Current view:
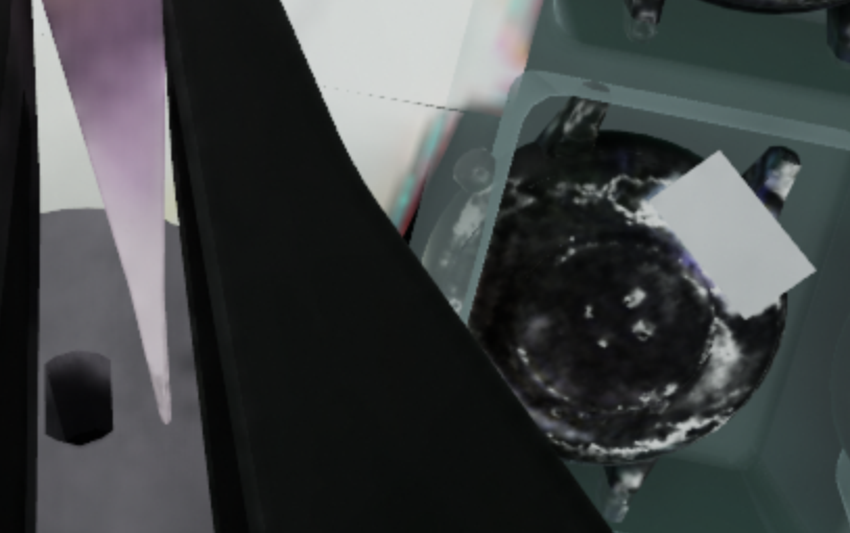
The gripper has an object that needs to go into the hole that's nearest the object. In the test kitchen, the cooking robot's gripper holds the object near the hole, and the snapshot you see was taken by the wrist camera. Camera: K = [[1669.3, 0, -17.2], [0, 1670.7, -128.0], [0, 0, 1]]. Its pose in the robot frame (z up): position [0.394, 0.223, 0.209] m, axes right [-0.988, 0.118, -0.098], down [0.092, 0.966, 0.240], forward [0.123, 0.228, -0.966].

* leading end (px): x=164, y=396
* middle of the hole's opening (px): x=78, y=396
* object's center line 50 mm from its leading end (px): x=115, y=64
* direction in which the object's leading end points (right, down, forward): [0.15, 0.73, 0.67]
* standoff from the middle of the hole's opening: 2.0 mm
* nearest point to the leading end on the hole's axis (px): x=76, y=387
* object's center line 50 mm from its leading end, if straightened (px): x=115, y=97
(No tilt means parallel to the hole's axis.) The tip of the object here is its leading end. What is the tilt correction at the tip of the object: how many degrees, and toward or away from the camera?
4° away from the camera
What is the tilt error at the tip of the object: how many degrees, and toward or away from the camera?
4° toward the camera
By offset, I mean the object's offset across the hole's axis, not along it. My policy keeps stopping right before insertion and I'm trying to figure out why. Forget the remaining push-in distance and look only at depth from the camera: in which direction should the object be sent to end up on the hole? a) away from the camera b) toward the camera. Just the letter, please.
a
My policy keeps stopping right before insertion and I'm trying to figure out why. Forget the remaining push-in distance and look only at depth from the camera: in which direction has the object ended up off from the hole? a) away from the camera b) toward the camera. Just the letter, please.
b
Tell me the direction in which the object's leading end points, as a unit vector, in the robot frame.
[0.00, 0.87, -0.49]
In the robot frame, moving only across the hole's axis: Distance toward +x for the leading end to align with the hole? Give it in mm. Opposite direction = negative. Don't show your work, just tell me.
8.7
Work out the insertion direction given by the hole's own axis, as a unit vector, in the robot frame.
[0.00, 0.84, -0.54]
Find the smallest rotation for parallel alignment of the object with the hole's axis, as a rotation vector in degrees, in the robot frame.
[-4, 0, 0]
